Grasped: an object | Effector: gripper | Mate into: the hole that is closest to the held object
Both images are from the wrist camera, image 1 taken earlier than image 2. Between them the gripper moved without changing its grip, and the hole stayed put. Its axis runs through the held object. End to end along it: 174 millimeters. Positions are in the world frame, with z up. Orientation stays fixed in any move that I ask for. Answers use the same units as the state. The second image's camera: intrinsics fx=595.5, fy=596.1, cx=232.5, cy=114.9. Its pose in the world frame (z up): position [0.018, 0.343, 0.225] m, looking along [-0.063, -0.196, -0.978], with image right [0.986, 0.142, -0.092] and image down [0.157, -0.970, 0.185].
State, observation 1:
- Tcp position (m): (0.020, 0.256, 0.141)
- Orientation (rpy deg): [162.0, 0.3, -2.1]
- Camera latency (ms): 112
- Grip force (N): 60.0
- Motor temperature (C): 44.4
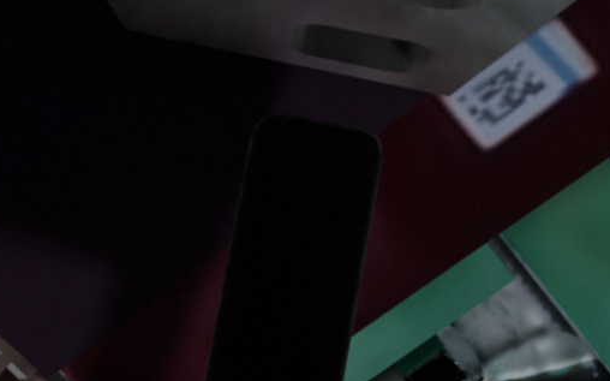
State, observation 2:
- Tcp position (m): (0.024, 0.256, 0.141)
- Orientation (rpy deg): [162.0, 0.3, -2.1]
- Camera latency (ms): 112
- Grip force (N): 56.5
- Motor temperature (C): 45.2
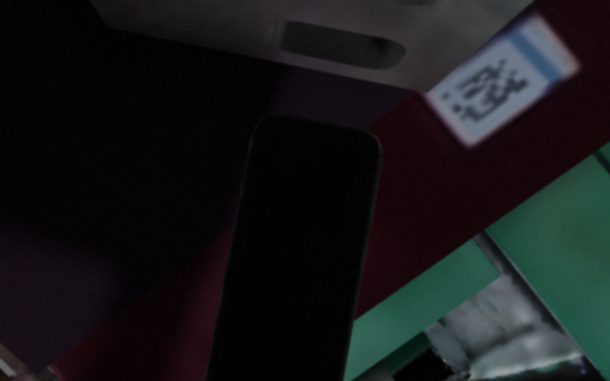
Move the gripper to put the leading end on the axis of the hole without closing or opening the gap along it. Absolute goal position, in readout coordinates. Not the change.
(0.024, 0.258, 0.145)

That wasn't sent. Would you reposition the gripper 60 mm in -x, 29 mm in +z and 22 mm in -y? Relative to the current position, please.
(-0.060, -0.022, 0.029)
